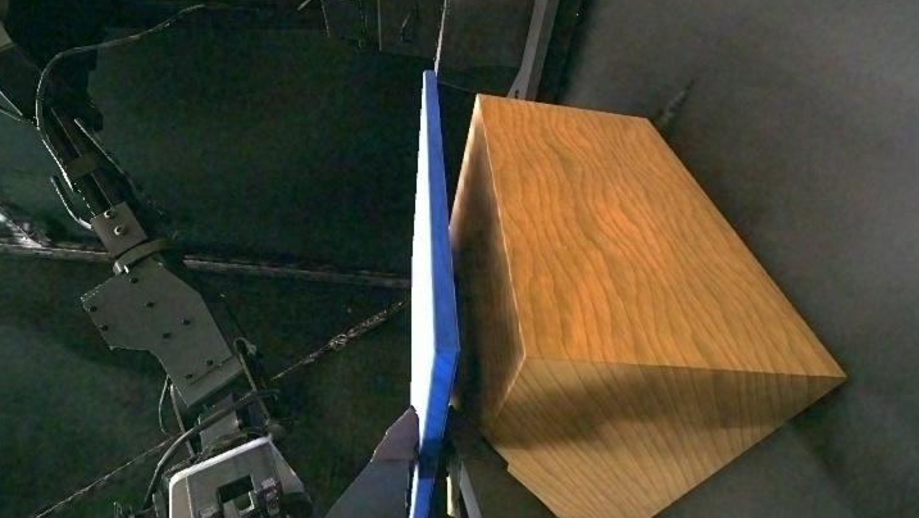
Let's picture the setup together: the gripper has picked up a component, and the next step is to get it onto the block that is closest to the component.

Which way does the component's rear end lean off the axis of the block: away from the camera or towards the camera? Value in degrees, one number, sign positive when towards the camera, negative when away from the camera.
-2

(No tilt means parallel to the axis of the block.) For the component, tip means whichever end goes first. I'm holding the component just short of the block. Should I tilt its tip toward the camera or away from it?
Away from the camera.

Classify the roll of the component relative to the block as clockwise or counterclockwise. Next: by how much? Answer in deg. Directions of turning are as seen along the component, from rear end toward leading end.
1° counterclockwise

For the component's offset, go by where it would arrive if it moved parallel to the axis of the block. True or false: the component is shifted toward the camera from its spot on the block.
True

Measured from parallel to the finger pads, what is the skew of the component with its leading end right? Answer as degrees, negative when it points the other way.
89

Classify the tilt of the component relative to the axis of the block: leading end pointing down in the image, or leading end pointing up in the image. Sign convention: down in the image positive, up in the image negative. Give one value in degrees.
-3
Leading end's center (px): (430, 280)
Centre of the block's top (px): (463, 286)
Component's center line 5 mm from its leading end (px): (419, 279)
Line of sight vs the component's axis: 86°
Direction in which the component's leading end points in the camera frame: [0.99, 0.04, 0.12]
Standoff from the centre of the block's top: 18.2 mm
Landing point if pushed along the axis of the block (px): (470, 283)
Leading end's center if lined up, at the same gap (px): (427, 283)
